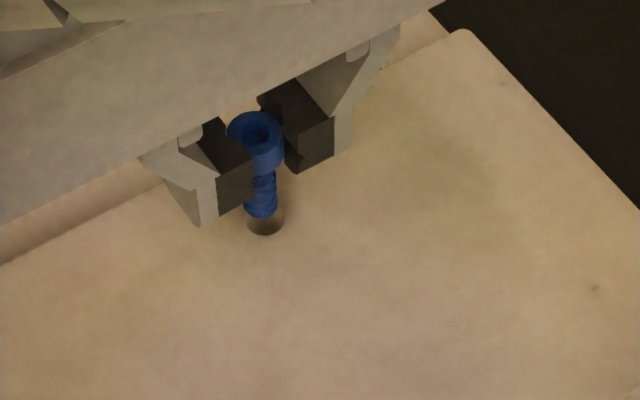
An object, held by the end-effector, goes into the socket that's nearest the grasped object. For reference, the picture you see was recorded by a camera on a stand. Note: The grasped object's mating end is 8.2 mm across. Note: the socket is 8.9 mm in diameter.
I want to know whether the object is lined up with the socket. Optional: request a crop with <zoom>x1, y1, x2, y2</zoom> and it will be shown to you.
<zoom>180, 140, 310, 270</zoom>
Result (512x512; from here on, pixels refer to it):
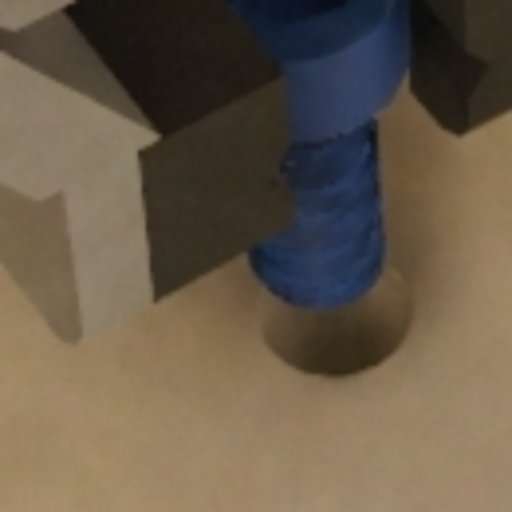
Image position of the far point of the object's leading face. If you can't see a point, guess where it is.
(313, 199)
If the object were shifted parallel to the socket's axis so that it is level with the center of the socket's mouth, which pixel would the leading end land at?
(318, 275)
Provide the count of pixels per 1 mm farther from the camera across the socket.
13.8
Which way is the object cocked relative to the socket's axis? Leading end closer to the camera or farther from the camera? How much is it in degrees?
Closer, 0.2 degrees
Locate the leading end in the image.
(316, 255)
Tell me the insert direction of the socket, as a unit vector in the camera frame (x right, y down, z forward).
[0.01, 0.57, 0.82]
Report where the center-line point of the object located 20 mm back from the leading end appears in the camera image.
(296, 57)
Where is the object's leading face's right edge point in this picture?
(385, 250)
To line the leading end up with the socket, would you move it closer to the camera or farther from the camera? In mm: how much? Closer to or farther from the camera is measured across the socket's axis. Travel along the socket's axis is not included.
Closer, 2.5 mm
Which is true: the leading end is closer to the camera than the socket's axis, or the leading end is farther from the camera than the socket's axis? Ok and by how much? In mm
Farther, 2.5 mm
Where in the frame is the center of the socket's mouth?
(334, 309)
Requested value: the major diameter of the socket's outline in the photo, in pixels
151 px
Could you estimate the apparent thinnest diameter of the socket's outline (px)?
124 px
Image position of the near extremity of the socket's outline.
(338, 372)
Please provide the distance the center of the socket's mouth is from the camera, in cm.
35.5 cm
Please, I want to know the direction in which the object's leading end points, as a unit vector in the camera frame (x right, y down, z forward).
[0.03, 0.57, 0.82]
